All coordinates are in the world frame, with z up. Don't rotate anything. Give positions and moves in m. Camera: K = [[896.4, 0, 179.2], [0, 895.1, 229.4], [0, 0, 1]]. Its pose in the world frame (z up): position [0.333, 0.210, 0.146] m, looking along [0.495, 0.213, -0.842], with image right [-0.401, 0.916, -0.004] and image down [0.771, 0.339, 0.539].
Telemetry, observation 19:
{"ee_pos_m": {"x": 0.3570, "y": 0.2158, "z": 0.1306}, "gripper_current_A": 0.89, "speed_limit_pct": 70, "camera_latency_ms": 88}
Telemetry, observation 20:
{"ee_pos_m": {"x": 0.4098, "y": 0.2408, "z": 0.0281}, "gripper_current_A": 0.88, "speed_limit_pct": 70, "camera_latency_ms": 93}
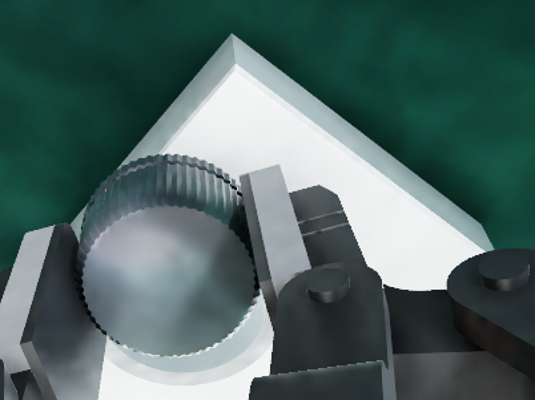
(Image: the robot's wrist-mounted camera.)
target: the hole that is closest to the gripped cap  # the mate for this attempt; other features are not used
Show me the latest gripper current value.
0.88 A
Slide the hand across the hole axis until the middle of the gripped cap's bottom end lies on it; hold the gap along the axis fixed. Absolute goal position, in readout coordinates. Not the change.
{"x": 0.4261, "y": 0.2504, "z": 0.0281}
